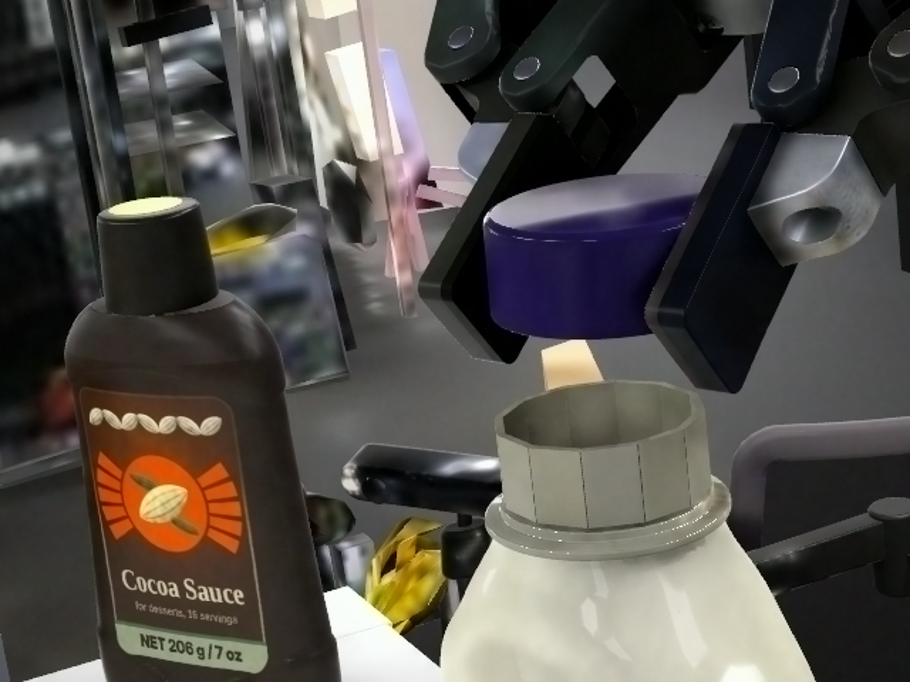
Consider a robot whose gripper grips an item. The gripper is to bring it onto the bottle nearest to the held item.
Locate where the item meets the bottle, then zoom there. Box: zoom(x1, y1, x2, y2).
zoom(230, 60, 770, 600)
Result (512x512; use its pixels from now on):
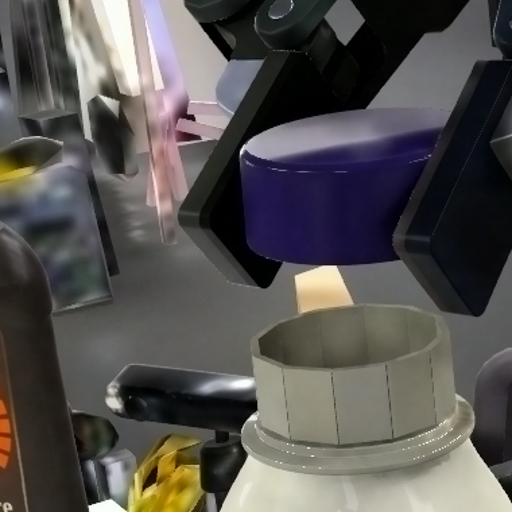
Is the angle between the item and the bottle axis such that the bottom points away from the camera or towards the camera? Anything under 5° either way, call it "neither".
neither
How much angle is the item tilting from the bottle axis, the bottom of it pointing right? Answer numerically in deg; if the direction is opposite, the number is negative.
0
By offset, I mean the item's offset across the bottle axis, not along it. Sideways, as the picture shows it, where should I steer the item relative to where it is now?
Further left
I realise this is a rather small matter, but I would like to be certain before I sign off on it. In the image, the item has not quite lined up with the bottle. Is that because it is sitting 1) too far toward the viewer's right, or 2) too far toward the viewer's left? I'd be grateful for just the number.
1
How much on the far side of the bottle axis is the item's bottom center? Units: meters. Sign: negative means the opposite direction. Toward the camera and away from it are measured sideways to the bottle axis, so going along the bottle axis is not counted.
-0.0021
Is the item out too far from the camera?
No
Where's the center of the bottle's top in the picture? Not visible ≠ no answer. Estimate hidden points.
(349,335)
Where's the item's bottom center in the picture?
(366,231)
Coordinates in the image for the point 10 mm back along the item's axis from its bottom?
(360,174)
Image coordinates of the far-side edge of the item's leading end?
(362,199)
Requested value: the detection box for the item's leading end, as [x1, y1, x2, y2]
[247, 197, 487, 268]
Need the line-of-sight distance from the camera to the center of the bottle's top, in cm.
35.3 cm
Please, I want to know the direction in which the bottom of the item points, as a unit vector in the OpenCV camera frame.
[0.12, 0.95, 0.29]
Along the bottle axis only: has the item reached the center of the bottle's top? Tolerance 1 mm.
No
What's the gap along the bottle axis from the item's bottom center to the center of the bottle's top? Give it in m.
0.0191 m
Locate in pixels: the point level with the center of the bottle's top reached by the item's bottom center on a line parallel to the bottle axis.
(377,336)
